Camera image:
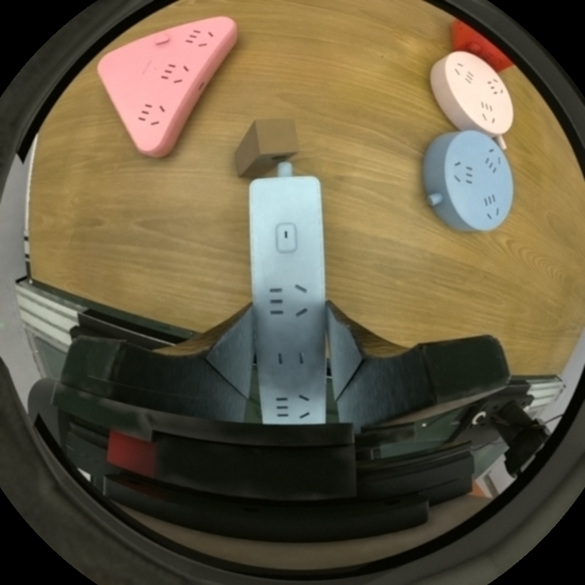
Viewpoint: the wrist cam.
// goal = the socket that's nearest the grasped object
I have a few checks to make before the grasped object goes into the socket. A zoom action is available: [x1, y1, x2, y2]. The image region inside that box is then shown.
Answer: [240, 130, 340, 230]
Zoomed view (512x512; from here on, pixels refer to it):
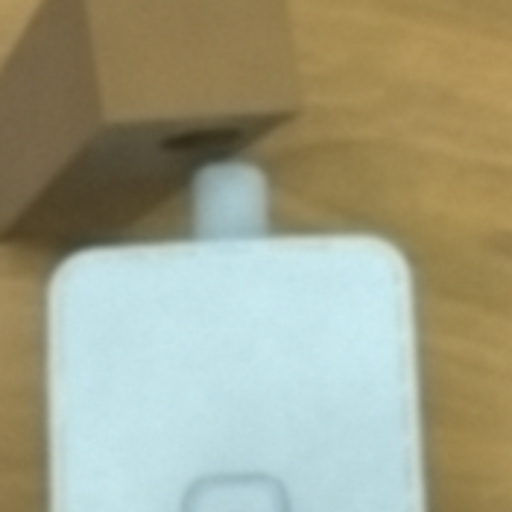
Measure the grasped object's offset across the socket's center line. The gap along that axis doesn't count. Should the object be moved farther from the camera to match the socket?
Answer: No
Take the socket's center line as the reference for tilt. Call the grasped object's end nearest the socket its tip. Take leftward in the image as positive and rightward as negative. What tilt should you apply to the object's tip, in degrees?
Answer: 6°
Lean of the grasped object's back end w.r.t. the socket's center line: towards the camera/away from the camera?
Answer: towards
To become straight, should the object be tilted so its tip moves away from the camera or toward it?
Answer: It should be tilted so its tip moves toward the camera.
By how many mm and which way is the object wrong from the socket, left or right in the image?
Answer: 2.7 mm right
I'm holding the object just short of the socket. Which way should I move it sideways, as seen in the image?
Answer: Left.
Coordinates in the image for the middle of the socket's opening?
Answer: [200, 138]
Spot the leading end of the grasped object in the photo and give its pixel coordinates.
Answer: [228, 175]
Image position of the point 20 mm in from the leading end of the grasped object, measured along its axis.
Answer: [233, 316]
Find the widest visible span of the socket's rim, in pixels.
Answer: 87 px
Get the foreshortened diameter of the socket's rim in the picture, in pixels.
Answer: 18 px
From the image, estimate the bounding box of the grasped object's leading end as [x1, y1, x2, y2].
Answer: [192, 160, 264, 190]
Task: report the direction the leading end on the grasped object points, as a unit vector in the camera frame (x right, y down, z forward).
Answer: [-0.04, -1.00, -0.09]
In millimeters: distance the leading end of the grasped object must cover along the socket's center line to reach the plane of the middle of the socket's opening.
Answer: 3.6 mm
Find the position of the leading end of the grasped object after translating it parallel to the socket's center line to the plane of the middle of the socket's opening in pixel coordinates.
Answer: [224, 150]
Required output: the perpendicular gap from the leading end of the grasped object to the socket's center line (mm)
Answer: 9.4 mm
